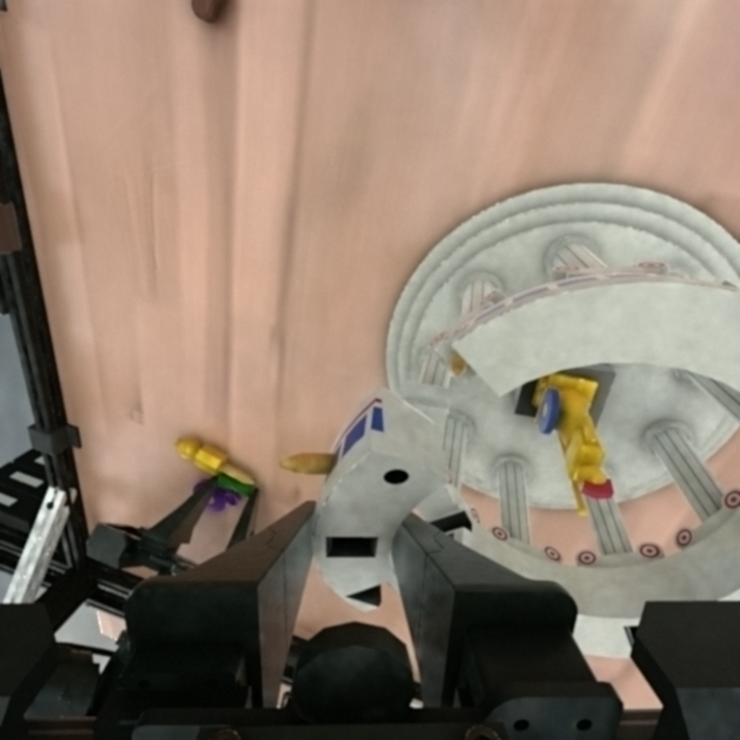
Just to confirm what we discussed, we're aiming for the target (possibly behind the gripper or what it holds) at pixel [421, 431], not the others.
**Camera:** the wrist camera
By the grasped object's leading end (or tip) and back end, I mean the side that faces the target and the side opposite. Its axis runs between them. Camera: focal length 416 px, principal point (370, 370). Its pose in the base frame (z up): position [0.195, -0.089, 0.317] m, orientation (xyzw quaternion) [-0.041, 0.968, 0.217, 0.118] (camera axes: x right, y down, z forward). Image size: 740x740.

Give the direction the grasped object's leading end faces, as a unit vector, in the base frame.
[0.27, -0.25, -0.93]

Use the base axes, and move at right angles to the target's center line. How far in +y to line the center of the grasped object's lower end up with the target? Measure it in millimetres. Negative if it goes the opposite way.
-0.6

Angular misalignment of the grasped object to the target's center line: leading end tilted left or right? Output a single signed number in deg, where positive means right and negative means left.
-18

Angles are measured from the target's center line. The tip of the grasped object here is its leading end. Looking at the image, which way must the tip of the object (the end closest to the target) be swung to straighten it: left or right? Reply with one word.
right

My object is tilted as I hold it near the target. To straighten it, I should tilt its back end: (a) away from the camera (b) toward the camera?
b

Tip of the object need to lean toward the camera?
No

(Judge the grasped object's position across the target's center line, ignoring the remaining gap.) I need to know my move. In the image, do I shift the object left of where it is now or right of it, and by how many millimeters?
Right of it, 14.1 mm

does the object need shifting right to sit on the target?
yes

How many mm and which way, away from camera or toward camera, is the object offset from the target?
3.3 mm away from the camera.

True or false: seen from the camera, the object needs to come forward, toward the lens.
True

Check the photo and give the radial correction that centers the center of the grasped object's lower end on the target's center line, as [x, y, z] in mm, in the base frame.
[-14.5, -0.6, 0.0]
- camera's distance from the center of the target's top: 21.1 cm
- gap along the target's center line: 43.7 mm
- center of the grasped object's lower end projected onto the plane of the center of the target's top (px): (392, 428)
